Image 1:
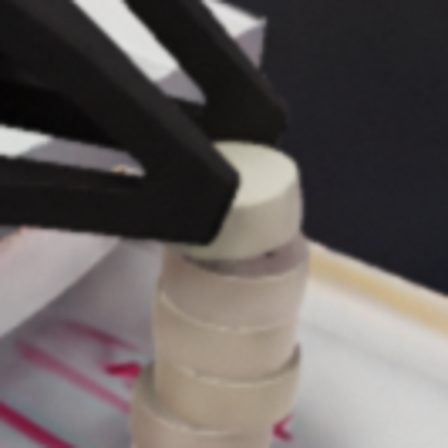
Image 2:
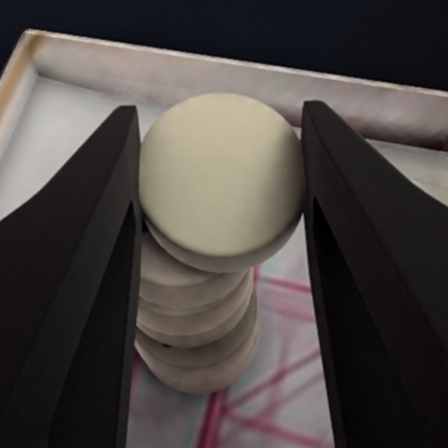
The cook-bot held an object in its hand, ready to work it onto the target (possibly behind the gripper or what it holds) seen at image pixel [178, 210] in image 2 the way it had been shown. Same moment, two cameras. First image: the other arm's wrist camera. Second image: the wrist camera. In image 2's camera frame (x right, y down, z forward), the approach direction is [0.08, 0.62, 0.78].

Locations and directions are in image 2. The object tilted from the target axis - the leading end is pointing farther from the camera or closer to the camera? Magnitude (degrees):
farther, 10 degrees
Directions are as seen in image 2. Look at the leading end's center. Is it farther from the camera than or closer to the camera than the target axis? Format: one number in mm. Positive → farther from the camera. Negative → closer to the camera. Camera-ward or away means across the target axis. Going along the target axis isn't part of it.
-0.4
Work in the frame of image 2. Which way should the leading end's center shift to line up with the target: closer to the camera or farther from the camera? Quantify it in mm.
farther, 0.4 mm
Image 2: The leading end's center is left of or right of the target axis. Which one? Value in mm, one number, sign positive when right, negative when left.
7.2
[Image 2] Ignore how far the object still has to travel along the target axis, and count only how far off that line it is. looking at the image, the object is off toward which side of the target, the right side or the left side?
the right side
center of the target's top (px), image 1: (237, 239)
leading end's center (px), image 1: (226, 227)
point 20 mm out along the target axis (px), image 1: (247, 139)
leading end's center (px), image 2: (221, 192)
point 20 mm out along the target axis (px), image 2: (171, 146)
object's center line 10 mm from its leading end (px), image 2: (220, 169)
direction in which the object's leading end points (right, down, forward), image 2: [0.08, 0.48, 0.87]
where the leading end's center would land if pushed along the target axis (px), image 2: (221, 209)
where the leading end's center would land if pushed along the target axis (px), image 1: (223, 257)
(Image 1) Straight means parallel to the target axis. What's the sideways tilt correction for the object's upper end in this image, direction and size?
Right, 9°
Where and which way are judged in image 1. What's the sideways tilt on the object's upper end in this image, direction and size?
Left, 9°
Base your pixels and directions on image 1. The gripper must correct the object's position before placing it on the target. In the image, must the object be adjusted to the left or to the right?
To the right
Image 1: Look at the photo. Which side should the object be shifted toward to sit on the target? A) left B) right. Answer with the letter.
B
